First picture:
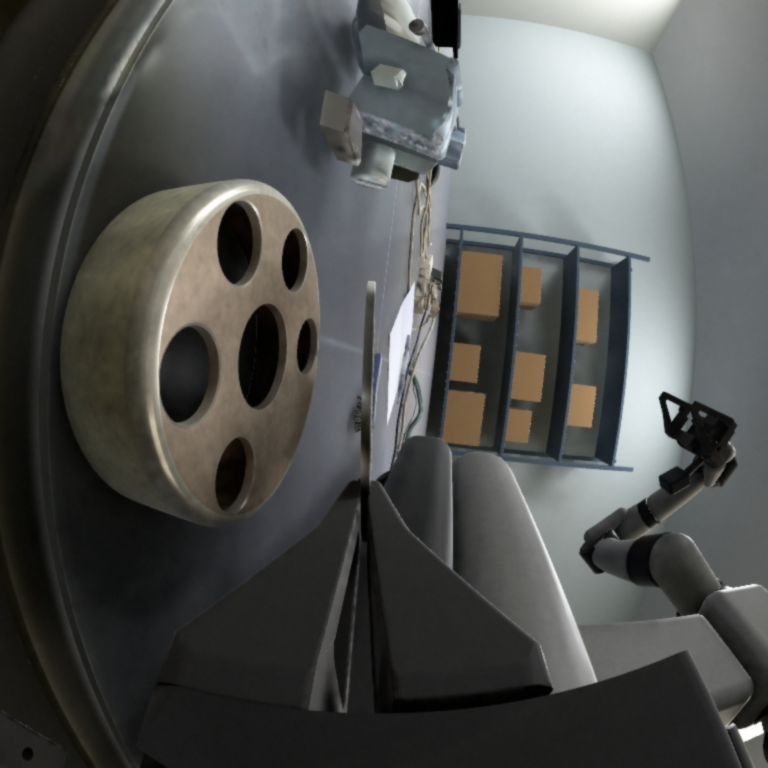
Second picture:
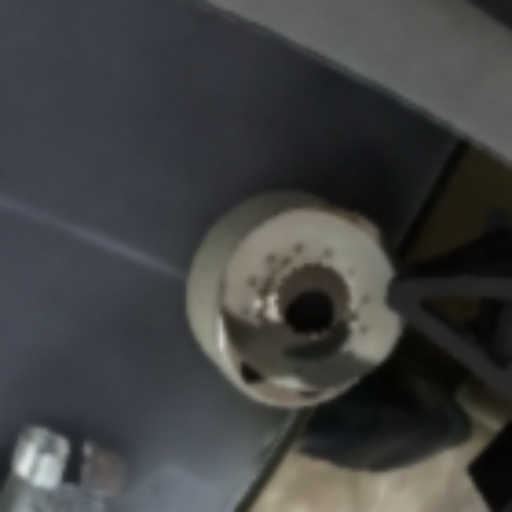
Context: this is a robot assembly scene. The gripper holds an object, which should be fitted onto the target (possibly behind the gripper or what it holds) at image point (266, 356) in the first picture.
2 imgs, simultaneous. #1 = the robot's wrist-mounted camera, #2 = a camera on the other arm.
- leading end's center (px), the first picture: [365, 411]
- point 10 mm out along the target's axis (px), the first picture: [296, 360]
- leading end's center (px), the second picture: [315, 299]
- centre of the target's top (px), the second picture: [311, 319]
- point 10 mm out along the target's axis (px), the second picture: [322, 330]
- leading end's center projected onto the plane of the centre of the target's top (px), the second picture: [283, 269]
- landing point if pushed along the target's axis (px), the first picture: [296, 402]
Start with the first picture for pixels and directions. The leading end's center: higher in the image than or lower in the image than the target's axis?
lower
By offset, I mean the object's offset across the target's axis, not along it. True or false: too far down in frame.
True
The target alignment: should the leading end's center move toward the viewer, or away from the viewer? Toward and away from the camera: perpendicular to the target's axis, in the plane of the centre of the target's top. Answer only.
toward
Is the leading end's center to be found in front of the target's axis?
no
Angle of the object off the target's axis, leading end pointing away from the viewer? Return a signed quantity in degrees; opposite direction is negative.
-9.9
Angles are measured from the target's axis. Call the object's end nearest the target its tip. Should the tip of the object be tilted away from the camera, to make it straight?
Yes
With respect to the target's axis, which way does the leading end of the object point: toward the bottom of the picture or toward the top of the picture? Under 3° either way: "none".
down
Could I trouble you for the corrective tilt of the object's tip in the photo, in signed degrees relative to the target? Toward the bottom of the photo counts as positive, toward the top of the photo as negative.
-5.6°
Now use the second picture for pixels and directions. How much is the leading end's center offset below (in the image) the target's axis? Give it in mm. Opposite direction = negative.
-9
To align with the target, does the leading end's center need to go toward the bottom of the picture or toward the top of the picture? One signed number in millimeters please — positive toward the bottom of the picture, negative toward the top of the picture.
9
